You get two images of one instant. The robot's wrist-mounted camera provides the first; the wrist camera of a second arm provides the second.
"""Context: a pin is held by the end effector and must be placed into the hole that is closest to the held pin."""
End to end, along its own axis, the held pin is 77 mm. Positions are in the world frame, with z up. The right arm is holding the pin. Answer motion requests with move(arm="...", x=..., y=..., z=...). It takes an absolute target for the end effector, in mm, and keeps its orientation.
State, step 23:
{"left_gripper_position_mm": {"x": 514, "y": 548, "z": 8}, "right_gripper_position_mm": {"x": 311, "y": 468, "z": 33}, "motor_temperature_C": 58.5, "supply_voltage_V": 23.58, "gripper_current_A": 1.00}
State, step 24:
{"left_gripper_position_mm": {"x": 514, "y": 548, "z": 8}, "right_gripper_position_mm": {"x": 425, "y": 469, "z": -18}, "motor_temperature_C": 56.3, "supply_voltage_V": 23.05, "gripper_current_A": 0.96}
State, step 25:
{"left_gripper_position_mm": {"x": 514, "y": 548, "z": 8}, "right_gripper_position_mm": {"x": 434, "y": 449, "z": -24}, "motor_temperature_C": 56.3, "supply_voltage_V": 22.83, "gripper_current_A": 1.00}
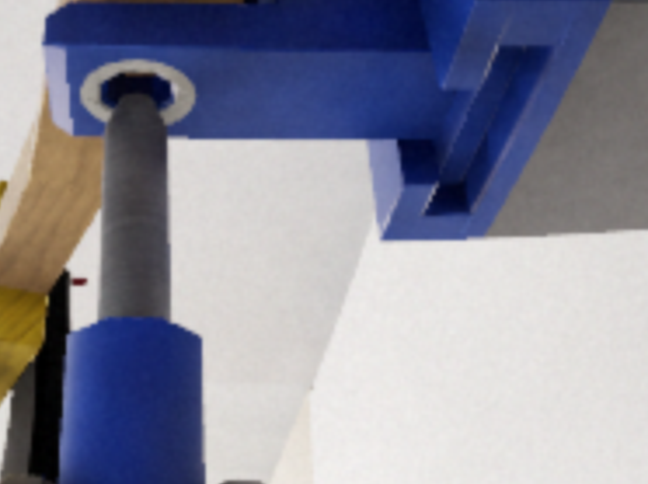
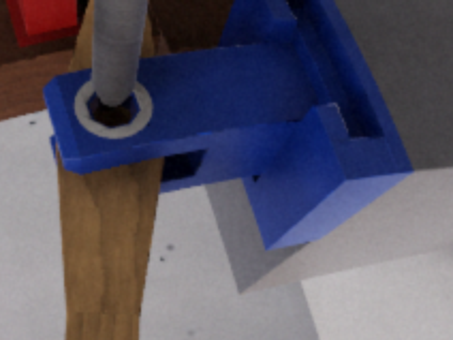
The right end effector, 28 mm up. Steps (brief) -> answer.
Now at {"x": 434, "y": 449, "z": -24}
Move by {"x": 0, "y": 0, "z": 28}
x: 434 + 0 = 434
y: 449 + 0 = 449
z: -24 + 28 = 4
So: move(arm="right", x=434, y=449, z=4)
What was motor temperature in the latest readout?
56.3 C
